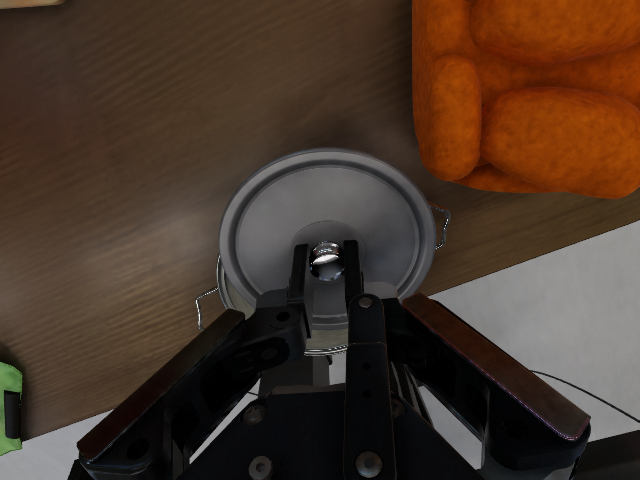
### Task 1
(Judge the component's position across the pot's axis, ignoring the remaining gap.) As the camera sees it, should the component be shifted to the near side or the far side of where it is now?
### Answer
the far side

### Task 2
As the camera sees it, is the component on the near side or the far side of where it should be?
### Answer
the near side

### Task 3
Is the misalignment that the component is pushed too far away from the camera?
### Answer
No

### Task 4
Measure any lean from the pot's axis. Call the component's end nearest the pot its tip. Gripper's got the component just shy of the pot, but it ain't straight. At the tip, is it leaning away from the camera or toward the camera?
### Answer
Toward

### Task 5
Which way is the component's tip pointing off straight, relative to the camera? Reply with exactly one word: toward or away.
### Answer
toward

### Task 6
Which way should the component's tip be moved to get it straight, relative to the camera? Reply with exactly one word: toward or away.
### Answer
away

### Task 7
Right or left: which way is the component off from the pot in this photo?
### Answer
It's off to the right.

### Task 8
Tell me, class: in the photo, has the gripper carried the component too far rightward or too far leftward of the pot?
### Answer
It has carried it too far rightward.

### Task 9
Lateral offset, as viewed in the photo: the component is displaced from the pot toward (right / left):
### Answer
Right
